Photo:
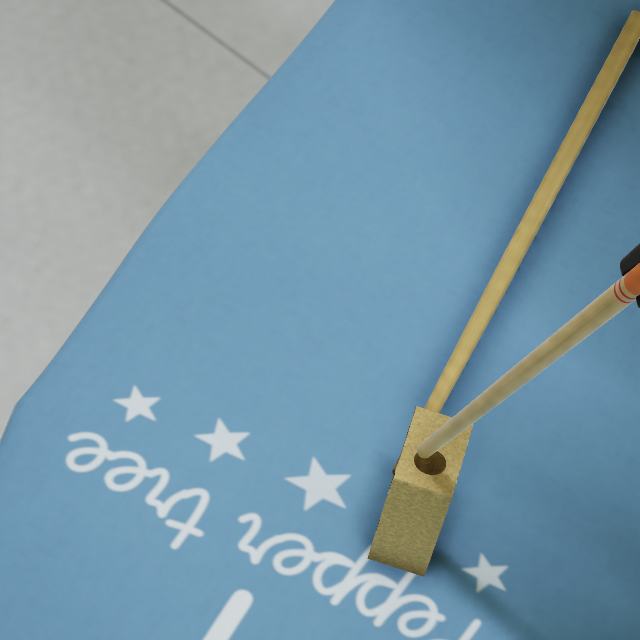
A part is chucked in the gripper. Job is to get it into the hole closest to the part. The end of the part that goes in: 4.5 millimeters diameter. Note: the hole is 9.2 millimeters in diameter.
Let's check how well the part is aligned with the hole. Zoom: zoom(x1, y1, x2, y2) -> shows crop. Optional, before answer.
zoom(370, 360, 490, 480)
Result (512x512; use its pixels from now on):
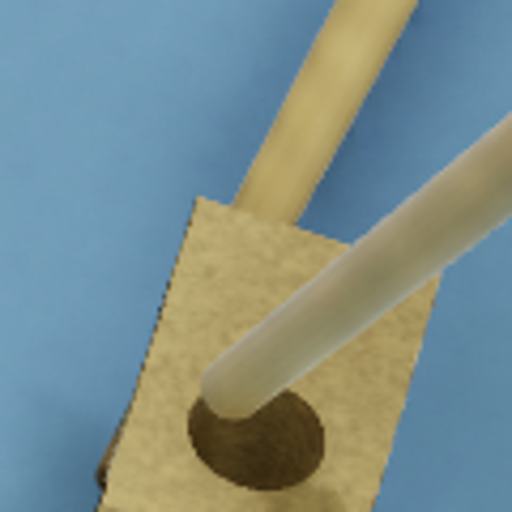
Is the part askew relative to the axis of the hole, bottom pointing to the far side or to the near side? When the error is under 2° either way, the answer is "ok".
far side
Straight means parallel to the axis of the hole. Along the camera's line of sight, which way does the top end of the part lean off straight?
Toward the camera
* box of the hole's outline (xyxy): [187, 377, 325, 490]
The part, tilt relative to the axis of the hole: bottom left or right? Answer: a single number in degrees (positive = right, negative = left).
-13
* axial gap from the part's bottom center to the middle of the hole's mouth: 4.5 mm
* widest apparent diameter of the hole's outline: 142 px
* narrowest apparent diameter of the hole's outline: 109 px
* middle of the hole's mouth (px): [256, 434]
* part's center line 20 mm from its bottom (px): [327, 312]
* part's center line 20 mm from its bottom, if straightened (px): [292, 200]
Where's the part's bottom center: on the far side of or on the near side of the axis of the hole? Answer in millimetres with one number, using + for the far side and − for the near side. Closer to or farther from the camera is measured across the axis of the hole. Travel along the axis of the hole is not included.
-1.0
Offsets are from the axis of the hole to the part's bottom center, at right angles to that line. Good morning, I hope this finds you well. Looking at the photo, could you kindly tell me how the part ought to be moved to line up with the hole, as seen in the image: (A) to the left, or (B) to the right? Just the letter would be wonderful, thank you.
B
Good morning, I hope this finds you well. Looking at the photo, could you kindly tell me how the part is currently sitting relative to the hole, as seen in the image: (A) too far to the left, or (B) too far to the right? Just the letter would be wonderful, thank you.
A
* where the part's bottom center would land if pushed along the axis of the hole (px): [214, 432]
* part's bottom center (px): [228, 390]
